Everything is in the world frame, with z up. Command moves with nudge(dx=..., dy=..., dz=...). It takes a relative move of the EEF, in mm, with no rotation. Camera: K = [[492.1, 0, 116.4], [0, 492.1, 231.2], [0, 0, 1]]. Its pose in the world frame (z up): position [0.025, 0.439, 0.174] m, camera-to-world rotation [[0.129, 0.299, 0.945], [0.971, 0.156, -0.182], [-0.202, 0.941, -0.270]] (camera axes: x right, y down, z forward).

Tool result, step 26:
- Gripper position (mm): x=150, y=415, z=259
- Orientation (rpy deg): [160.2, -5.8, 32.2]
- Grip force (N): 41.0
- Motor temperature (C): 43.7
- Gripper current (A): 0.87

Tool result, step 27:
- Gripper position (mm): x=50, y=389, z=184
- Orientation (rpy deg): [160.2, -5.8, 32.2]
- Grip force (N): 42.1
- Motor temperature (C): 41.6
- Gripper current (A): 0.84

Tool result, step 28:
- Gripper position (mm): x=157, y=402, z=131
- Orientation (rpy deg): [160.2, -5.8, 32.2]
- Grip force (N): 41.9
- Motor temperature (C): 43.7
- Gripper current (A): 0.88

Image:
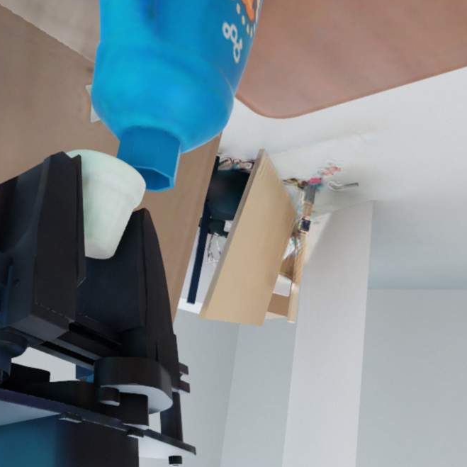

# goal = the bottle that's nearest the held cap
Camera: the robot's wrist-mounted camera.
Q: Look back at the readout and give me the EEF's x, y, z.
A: x=157, y=402, z=131

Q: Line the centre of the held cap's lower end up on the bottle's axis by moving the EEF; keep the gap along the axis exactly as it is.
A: nudge(dx=15, dy=10, dz=0)

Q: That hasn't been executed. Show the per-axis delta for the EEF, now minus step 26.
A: x=7, y=-13, z=-128
